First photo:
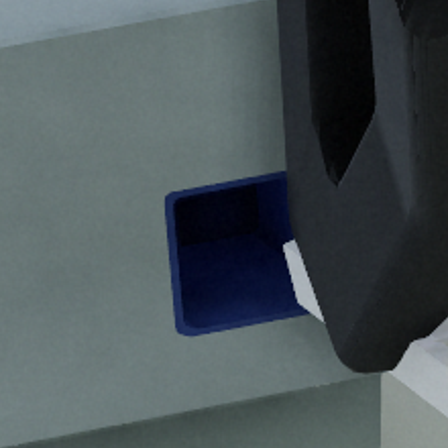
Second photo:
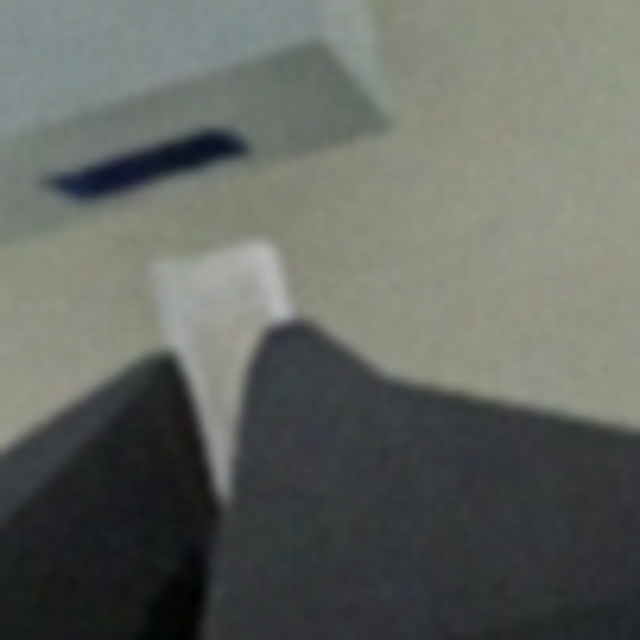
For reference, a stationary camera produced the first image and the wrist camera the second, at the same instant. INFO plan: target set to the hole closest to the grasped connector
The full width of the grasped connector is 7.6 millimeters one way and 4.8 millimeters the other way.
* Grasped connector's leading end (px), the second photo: (210,249)
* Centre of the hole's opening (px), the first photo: (262,249)
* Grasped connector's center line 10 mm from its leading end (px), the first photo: (391,294)
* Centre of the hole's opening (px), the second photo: (149,166)
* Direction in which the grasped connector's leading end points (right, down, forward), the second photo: [-0.24, -0.97, 0.07]
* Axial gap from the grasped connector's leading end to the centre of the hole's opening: 7 mm
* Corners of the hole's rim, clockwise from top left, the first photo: (172,198), (341,166), (351,299), (184,331)
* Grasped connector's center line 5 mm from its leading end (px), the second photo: (227,319)

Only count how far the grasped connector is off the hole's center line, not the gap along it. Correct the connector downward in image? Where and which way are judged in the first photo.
Yes

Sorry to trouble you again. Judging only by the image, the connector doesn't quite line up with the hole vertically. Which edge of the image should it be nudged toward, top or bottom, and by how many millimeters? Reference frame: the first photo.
Bottom, 1 mm

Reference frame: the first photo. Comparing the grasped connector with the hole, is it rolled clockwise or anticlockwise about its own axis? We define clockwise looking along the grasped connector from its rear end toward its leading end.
Anticlockwise

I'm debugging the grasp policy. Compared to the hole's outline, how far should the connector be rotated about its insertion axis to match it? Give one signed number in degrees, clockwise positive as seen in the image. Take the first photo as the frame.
10°
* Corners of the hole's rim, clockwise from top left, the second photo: (45,180), (215,127), (249,153), (90,201)
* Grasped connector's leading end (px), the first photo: (339,255)
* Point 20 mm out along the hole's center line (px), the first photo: (364,324)
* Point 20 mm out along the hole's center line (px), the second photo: (215,442)
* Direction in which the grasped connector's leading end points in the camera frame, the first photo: [-0.28, -0.30, 0.91]
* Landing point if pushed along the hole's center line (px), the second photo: (187,151)
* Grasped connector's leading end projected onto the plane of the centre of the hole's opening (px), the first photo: (303,229)

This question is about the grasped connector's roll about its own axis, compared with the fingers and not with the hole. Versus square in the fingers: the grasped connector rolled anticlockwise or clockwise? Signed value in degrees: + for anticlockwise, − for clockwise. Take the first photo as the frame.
16
